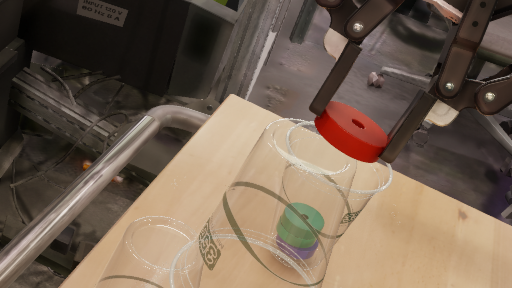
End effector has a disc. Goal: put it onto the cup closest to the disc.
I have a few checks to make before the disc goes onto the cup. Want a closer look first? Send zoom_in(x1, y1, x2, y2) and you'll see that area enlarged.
zoom_in(250, 60, 440, 250)
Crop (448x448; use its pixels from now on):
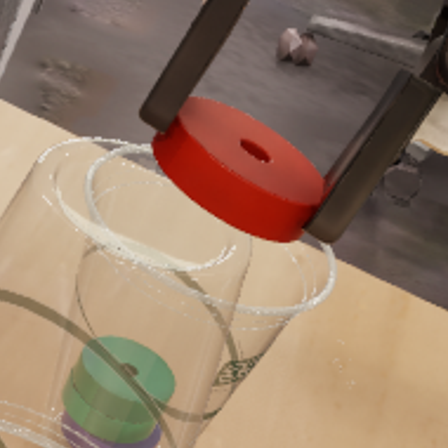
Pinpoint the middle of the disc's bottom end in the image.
(226, 187)
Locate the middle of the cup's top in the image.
(141, 213)
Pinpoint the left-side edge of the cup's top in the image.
(55, 173)
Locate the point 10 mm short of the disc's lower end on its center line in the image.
(252, 149)
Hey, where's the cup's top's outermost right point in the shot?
(227, 253)
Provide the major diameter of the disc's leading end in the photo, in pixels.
178
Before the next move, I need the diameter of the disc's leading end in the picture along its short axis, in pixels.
61
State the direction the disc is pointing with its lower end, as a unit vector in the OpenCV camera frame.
[-0.48, 0.78, 0.41]
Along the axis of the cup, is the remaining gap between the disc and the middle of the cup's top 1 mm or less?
no
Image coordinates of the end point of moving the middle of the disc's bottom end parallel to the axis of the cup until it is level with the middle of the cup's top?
(191, 260)
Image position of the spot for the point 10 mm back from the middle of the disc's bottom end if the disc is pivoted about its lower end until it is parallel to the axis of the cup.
(245, 148)
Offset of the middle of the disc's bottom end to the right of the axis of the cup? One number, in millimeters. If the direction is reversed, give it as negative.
14
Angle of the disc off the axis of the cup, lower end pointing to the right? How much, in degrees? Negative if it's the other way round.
-8
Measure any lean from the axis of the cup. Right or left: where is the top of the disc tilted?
right
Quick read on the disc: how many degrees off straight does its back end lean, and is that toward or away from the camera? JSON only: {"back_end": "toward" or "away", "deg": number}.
{"back_end": "away", "deg": 8}
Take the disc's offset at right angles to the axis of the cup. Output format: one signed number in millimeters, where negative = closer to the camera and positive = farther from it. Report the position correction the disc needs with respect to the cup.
9
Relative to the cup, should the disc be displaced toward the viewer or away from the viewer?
Away from the viewer
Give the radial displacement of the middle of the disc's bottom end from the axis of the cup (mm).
17
